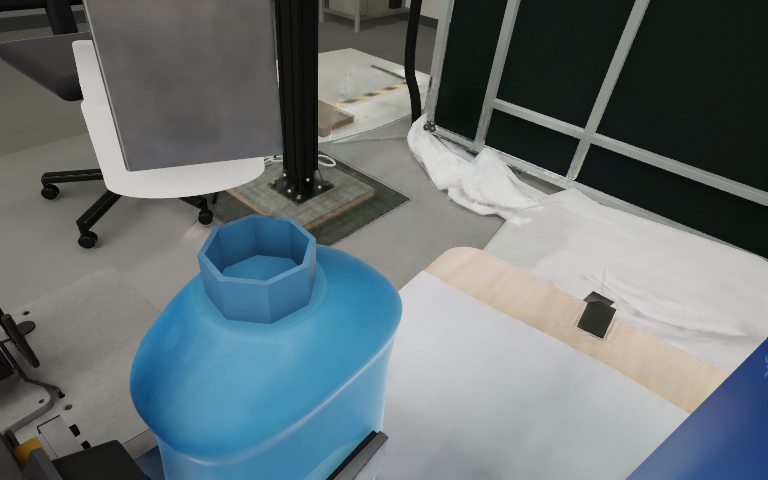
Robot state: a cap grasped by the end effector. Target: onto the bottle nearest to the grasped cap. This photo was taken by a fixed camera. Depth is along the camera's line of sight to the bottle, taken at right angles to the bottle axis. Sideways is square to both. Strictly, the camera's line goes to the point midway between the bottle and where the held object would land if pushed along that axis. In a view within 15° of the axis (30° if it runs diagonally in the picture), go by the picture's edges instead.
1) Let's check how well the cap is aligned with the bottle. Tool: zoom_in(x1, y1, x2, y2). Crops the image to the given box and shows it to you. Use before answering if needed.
zoom_in(0, 40, 340, 380)
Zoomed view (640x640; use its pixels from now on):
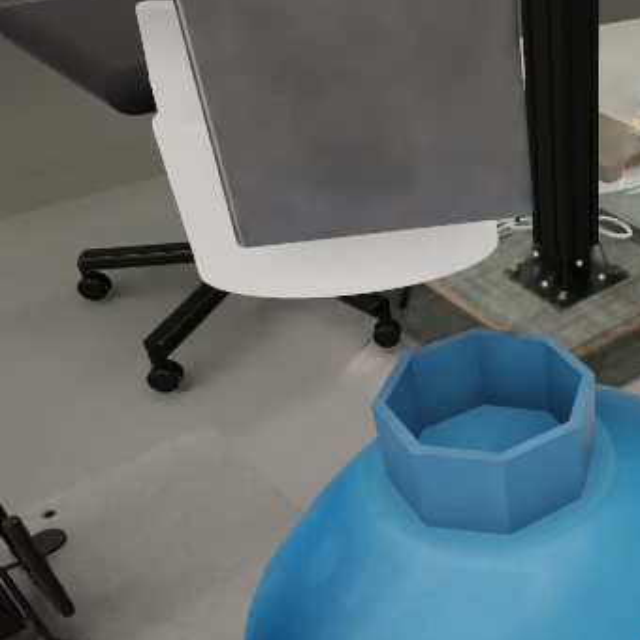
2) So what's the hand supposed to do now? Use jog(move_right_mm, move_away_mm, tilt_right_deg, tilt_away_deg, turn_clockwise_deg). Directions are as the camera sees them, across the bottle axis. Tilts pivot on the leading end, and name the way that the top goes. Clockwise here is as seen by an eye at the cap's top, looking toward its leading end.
jog(12.2, -8.8, 1, -13, 0)
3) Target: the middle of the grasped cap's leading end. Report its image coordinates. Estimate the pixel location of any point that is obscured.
(356, 250)
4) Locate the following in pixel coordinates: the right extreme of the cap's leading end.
(496, 236)
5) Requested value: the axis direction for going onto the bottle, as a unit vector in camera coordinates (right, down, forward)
[-0.09, 0.78, 0.61]
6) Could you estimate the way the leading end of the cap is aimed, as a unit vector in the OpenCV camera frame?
[0.00, 0.90, 0.43]
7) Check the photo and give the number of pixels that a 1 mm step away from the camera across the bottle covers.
5.1
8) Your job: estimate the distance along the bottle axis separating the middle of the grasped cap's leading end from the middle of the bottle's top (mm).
16 mm
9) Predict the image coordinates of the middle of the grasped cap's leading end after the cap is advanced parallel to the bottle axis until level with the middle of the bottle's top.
(378, 359)
